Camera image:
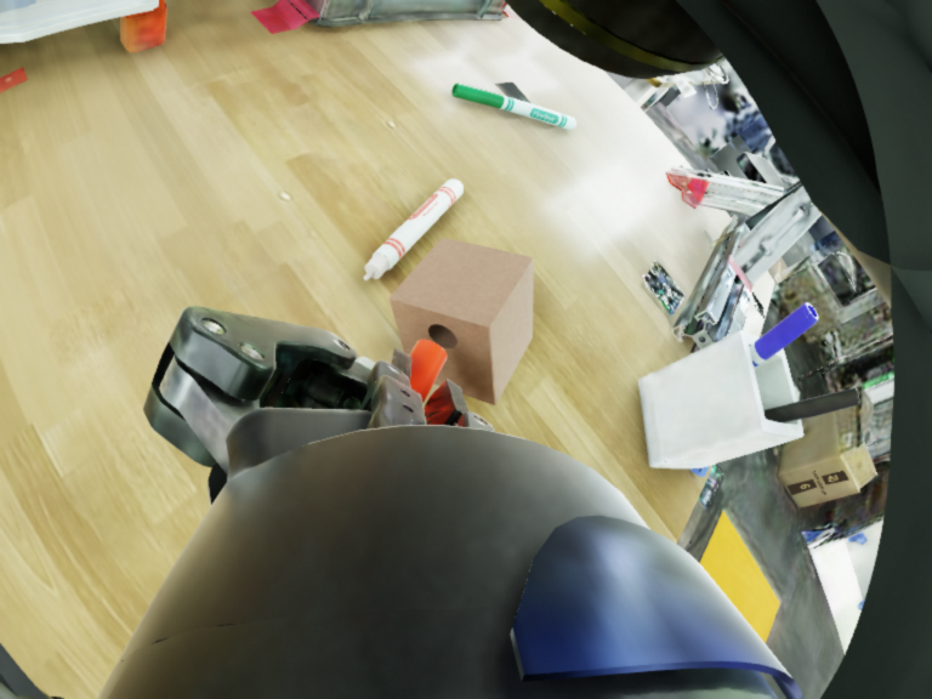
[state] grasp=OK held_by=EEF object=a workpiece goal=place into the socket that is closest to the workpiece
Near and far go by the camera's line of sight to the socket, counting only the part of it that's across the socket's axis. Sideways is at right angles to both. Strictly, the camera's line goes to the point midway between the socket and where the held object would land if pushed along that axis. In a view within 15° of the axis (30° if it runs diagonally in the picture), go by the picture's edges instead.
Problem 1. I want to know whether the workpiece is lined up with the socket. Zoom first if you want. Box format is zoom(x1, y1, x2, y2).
zoom(380, 260, 520, 400)
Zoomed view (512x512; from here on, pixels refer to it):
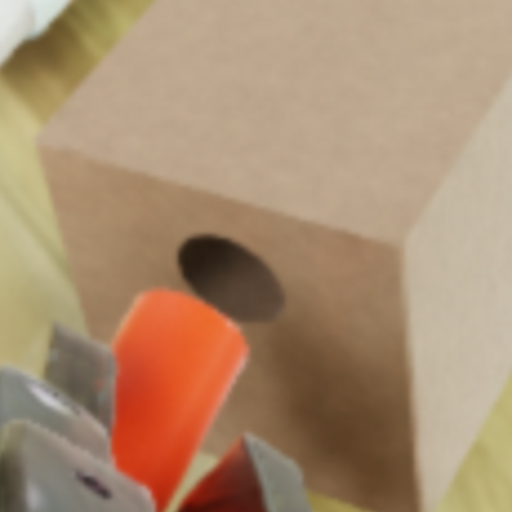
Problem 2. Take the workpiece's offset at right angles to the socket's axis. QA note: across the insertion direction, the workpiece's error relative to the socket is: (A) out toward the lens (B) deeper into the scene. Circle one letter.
A
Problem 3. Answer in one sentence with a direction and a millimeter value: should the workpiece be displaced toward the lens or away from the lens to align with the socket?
It should be displaced 8.7 mm away from the lens.
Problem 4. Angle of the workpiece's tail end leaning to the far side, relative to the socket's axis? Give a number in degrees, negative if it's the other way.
6
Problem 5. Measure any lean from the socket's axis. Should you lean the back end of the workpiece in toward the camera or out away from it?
toward
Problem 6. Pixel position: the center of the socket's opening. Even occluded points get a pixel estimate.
(230, 280)
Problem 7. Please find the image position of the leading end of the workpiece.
(191, 327)
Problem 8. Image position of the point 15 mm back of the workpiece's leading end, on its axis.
(134, 432)
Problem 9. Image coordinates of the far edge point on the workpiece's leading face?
(175, 348)
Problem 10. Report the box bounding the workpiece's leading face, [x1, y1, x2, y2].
[136, 288, 248, 364]
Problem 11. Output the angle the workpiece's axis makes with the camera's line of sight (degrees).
64 degrees
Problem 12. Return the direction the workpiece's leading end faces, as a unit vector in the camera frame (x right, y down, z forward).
[0.40, -0.79, 0.47]
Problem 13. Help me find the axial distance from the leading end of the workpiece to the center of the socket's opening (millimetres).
14.5 mm
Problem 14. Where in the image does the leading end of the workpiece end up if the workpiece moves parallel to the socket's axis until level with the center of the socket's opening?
(251, 244)
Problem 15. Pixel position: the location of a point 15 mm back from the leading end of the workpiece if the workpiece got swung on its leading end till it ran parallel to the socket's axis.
(125, 419)
